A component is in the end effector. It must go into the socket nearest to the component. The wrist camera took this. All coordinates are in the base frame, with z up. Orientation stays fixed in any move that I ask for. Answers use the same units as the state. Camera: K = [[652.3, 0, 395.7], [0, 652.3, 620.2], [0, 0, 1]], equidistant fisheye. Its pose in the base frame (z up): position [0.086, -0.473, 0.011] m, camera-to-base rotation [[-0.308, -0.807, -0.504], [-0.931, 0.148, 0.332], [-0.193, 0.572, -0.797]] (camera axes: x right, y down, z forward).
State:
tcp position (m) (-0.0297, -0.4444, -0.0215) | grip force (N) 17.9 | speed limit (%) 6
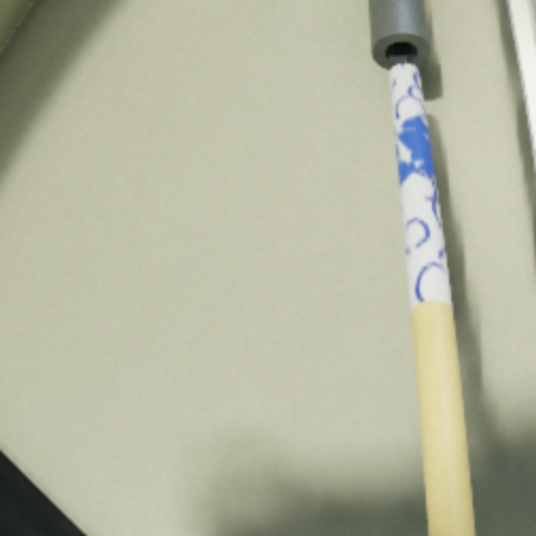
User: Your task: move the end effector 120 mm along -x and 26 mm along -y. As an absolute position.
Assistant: (-0.1497, -0.4704, -0.0215)
